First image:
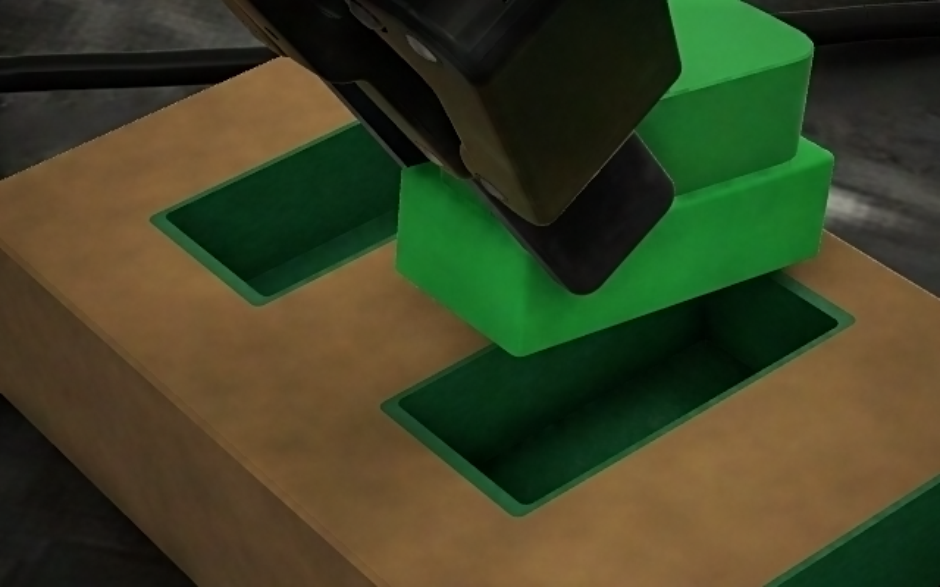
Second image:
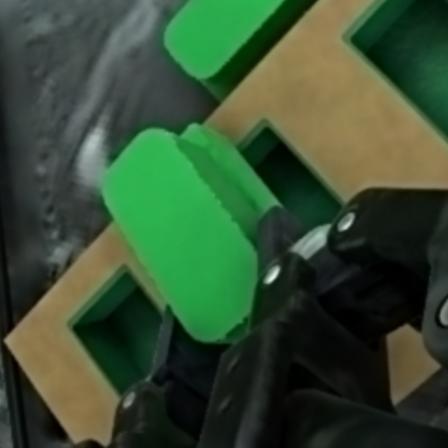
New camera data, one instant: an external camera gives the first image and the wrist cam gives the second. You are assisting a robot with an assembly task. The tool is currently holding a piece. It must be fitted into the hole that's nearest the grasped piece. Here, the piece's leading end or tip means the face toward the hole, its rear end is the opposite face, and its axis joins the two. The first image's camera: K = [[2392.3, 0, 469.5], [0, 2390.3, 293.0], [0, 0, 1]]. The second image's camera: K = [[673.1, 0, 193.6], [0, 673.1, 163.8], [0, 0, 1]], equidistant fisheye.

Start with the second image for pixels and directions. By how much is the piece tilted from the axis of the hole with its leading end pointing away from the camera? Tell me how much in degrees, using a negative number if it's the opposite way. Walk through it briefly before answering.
Leading end at (247, 244)
30 mm back along its center line: (190, 233)
If it were straight, that would be at (203, 249)
The difference has a component of 12.6 px away from the camera
At about 3.55 px/mm, that's 12.6 / 3.55 = 3.5 mm
Its rear end leans asin(3.5 / 30) = 7° that way, so its leading end points towards the camera
Answer: -7
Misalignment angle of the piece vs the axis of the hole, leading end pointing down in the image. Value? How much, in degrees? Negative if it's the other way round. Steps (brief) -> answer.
Leading end at (247, 244)
30 mm back along its center line: (190, 233)
If it were straight, that would be at (203, 249)
The difference has a component of 17.8 px up in the image
At about 3.93 px/mm, that's 17.8 / 3.93 = 4.5 mm
Its rear end leans asin(4.5 / 30) = 9° that way, so its leading end points down in the image
Answer: 9
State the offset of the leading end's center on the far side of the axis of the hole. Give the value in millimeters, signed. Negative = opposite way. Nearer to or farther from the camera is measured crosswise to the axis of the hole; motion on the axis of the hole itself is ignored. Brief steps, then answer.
The second image: leading end at (247, 244), hole at (298, 237)
The first image: leading end at (610, 261), hole at (620, 362)
Let g be the gap along the axis, d the offset away from the second image's camera, and s the offset downward in the second image
s ≈ 0.1 mm
In the second image it looks 15.3 mm out along the axis: 0.29 g + 0.96 d = 15.3
In the first image it looks 16.0 mm out along the axis: 0.78 g + 0.63 d - 0.04 s = 16.0
Solving: g = 10.1 mm, d = 12.9 mm
Answer: 12.9
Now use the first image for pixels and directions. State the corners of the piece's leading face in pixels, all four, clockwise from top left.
(391, 268), (691, 176), (821, 254), (516, 359)
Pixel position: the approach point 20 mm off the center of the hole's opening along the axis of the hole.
(616, 259)
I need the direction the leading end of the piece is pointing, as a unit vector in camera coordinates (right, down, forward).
[-0.08, 0.86, 0.50]
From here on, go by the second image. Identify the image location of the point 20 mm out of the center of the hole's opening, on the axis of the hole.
(277, 239)
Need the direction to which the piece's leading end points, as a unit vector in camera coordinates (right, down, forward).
[0.55, 0.19, 0.81]
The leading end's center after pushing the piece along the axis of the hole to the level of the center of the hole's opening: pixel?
(259, 242)
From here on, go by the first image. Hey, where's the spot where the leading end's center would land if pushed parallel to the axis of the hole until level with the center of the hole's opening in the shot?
(612, 312)
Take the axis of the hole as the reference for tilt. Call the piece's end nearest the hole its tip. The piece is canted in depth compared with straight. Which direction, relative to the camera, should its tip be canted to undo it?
Away from the camera
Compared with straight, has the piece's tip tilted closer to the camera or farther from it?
Closer to the camera.
